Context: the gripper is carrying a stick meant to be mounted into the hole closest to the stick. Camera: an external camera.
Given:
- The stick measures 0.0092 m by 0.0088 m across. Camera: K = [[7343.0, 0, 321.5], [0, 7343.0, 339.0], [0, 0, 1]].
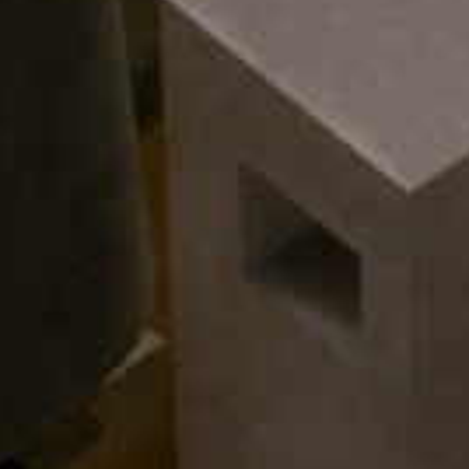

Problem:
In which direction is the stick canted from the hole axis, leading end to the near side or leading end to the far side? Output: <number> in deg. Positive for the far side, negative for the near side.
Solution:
11

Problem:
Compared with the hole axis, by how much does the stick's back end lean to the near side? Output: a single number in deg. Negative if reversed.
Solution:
11

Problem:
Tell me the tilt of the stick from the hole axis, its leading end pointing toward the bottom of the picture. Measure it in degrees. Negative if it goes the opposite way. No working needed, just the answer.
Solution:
0

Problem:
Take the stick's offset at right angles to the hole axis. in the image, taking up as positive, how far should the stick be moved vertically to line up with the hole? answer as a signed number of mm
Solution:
-2 mm

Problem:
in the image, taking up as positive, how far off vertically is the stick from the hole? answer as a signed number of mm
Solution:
+2 mm

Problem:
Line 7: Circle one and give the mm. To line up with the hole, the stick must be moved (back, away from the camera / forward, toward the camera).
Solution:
Back, away from the camera, 6 mm

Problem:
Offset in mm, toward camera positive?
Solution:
6 mm
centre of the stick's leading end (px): (118, 356)
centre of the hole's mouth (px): (300, 265)
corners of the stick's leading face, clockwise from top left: (76, 283), (166, 341), (160, 429), (70, 371)
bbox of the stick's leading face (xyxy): [70, 283, 166, 429]
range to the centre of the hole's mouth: 56.6 cm
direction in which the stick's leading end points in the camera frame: [0.66, -0.46, 0.60]
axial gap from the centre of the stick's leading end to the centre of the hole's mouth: 20 mm
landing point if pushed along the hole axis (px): (316, 222)
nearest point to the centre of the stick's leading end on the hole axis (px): (104, 398)
